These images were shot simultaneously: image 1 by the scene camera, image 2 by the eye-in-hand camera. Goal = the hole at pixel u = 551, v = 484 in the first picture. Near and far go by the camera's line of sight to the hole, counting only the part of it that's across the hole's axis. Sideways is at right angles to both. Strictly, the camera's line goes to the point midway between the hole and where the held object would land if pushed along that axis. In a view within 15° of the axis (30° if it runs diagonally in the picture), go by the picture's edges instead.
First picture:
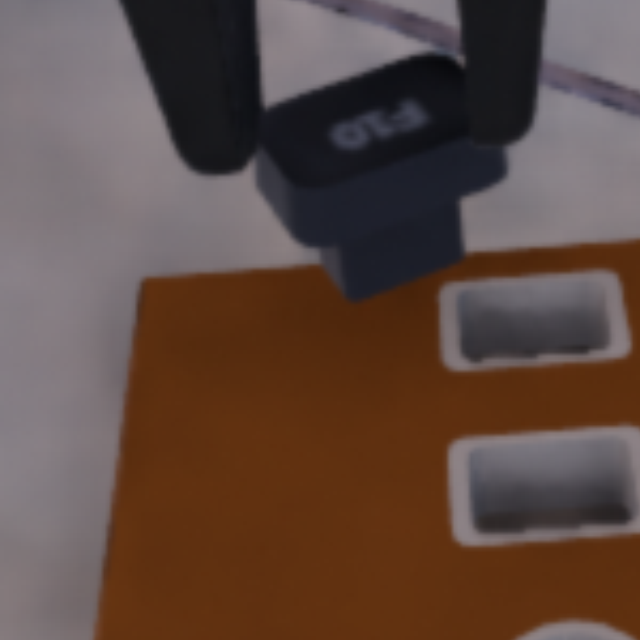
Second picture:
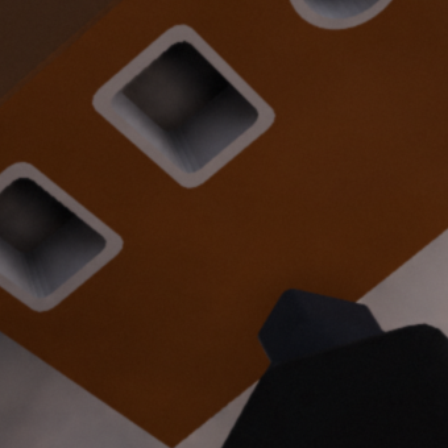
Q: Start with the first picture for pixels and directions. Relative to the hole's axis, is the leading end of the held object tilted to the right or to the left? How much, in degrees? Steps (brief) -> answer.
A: Leading end at (392, 258)
10 mm back along its center line: (376, 137)
If it were straight, that would be at (380, 134)
The difference has a component of 3.4 px to the left
At about 15.89 px/mm, that's 3.4 / 15.89 = 0.2 mm
Its rear end leans asin(0.2 / 10) = 1° that way, so its leading end points to the right
=> right, 1°
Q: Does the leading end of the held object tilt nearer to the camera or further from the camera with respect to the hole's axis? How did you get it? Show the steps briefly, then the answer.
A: If it were straight, the held object would be seen about 51° from end-on
It's seen about 50° from end-on
Its rear end leans 51 - 50 = 1° nearer to the camera, so its leading end points further from the camera
=> further
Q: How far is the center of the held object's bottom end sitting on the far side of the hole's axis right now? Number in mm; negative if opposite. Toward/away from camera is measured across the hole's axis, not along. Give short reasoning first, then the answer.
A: The first picture: leading end at (392, 258), hole at (551, 484)
The second picture: leading end at (313, 323), hole at (186, 109)
Let g be the gap along the axis, d the offset away from the first picture's camera, and s the offset to the right in the first picture
s ≈ -9.6 mm
In the first picture it looks 15.1 mm out along the axis: 0.7 g + 0.71 d + 0.03 s = 15.1
In the second picture it looks 1.3 mm across the axis (right is positive): -0.96 d - 0.28 s = 1.3
Solving: g = 20.5 mm, d = 1.4 mm
=> 1.4
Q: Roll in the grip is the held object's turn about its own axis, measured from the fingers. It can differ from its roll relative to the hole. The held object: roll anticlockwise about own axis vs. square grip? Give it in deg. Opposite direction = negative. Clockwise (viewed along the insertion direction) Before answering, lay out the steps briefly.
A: Across its leading end, its midline runs from (333, 281) to (451, 235)
Square in the fingers, that would run from (327, 264) to (457, 252)
So it's rolled about 24° anticlockwise
=> 24
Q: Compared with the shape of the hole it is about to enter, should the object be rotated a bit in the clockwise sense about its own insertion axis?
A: Yes
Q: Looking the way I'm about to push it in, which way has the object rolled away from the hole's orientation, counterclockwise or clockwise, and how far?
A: Counterclockwise, 24°.
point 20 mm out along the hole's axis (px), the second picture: (256, 247)
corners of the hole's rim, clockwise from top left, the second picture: (104, 102), (182, 36), (263, 116), (189, 178)
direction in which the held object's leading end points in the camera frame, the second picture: [-0.36, -0.59, 0.73]
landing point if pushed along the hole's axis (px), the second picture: (238, 180)
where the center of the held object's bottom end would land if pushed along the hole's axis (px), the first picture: (416, 480)
